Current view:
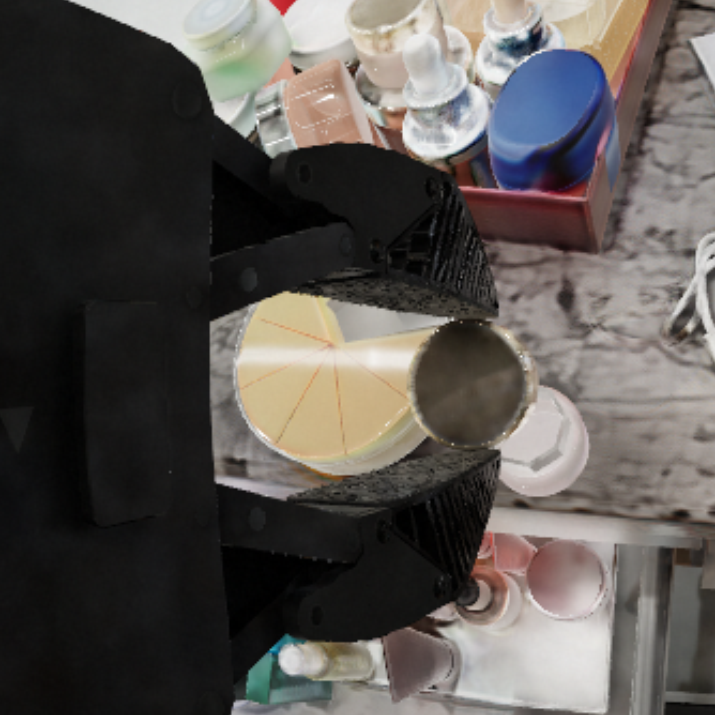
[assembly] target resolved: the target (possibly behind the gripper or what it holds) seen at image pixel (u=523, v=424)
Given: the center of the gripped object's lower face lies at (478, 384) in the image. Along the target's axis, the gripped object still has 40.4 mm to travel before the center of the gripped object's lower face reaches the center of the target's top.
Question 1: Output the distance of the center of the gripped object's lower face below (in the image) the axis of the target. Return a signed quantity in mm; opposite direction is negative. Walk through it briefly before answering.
Lower end at (478, 384), target at (523, 424)
Gap along the axis ≈ 40.4 mm
Pushed straight on, it lands at (511, 428)
Its miss has a component of 4.8 px down in the image
Scale that way ≈ 3.02 px/mm
Offset = 4.8 / 3.02 = 1.6 mm
Answer: 1.6
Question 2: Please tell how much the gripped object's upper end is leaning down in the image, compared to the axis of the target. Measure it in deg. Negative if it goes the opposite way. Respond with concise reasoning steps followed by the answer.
Lower end at (478, 384)
10 mm back along its center line: (468, 384)
If it were straight, that would be at (468, 370)
The difference has a component of 13.3 px down in the image
At about 3.7 px/mm, that's 13.3 / 3.7 = 3.6 mm
Its upper end leans asin(3.6 / 10) = 21° that way, so its lower end points up in the image
Answer: 21
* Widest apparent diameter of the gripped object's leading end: 126 px
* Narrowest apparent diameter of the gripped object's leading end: 119 px
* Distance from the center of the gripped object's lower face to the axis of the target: 4.3 mm
